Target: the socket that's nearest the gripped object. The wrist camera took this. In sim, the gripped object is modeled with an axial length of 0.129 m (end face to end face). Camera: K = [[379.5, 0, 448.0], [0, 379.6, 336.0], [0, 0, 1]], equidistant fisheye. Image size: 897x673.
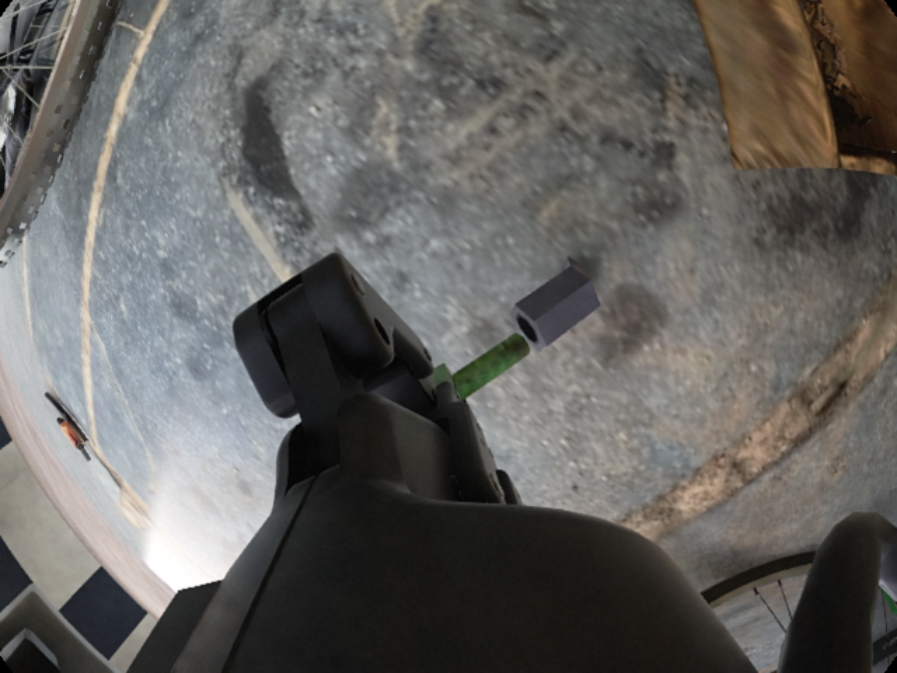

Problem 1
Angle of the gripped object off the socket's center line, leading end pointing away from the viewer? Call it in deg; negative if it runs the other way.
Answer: 6

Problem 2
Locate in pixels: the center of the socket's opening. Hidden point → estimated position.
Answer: [527, 329]

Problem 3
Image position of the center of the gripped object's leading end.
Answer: [523, 342]

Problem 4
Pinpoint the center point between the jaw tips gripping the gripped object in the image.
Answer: [436, 399]

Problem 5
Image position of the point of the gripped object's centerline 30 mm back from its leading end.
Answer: [472, 377]

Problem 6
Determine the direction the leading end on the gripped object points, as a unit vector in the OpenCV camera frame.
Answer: [0.82, -0.52, 0.24]

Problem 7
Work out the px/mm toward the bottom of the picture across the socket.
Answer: 2.1

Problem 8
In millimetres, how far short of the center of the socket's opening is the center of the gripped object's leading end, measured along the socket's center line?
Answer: 5.6 mm
